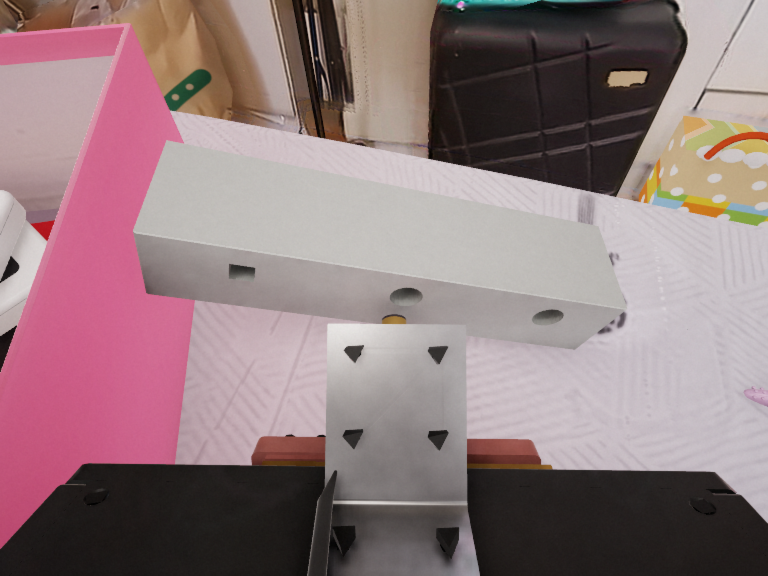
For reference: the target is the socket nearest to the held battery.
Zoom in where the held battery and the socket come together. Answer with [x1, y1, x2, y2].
[360, 260, 460, 360]
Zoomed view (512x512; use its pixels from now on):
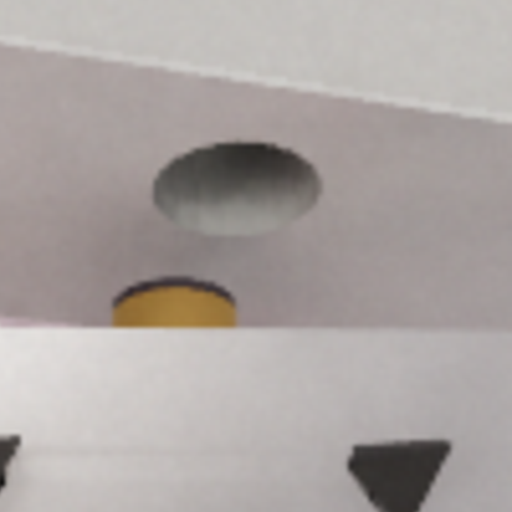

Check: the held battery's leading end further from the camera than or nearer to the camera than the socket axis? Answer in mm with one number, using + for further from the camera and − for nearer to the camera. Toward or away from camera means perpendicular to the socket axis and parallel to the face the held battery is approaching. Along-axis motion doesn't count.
9.5

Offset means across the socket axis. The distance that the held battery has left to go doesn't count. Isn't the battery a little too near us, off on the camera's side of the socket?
No

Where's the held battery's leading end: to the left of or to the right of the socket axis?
left
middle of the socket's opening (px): [236, 190]
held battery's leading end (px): [174, 304]
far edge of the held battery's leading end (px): [176, 334]
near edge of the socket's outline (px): [235, 141]
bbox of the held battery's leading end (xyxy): [111, 274, 237, 334]
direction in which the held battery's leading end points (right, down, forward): [0.00, -0.85, 0.53]
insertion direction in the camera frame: [-0.01, -0.82, 0.57]
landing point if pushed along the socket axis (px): [172, 255]
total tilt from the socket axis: 3°
